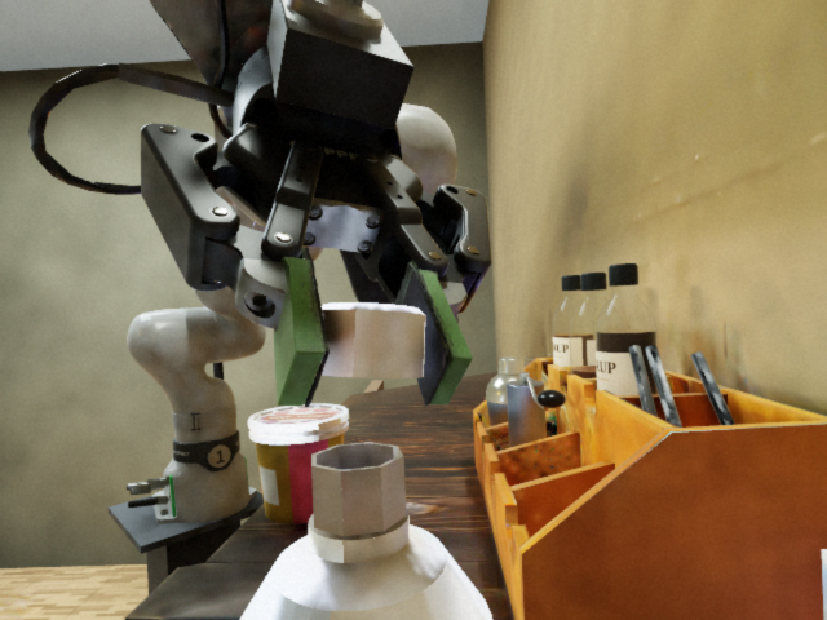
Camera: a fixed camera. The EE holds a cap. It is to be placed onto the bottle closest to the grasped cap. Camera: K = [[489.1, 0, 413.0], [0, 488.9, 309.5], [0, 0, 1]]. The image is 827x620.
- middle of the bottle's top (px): (357, 454)
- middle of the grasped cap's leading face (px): (368, 375)
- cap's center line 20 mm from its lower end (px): (371, 308)
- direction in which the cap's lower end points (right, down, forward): [-0.04, 1.00, -0.08]
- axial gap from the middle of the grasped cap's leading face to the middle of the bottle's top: 22 mm
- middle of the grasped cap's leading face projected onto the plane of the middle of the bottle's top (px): (372, 448)
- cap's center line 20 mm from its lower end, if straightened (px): (365, 308)

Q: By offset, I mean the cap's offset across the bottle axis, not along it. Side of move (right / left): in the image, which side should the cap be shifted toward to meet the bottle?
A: Left

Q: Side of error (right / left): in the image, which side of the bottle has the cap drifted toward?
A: Right

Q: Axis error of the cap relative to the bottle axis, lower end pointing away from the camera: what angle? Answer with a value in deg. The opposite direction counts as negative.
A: -5

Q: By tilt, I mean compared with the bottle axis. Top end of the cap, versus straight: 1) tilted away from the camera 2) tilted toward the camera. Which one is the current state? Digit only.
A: 1

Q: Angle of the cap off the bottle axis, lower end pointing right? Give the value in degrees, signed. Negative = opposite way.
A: -5

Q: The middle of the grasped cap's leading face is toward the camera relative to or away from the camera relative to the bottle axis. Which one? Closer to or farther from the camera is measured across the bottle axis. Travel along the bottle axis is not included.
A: away

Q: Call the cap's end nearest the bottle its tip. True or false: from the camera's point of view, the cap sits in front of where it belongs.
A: False
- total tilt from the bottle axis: 7°
